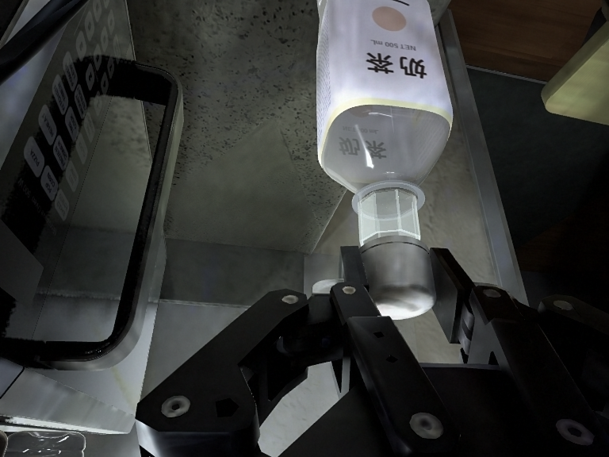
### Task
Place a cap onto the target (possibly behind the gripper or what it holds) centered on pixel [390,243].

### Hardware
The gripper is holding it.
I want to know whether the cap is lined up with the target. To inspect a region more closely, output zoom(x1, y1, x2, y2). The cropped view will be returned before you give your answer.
zoom(320, 190, 470, 340)
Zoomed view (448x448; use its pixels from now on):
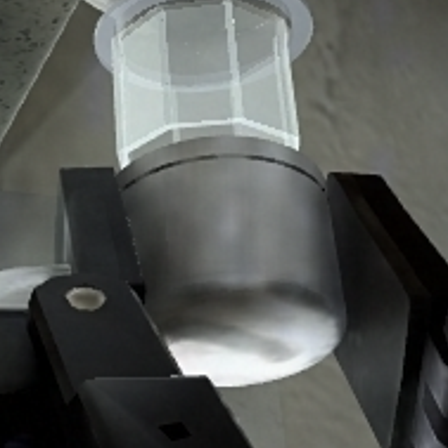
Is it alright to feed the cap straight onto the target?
No. Tilt the cap's rear end 7 degrees further from the camera, pivoting on its leading end. Move the cap 2.5 mm nearer to the camera. Then guide it straight on.
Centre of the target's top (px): (209, 161)
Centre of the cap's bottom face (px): (213, 196)
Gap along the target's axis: 4.4 mm
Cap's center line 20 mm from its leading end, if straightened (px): (226, 333)
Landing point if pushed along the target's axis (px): (210, 168)
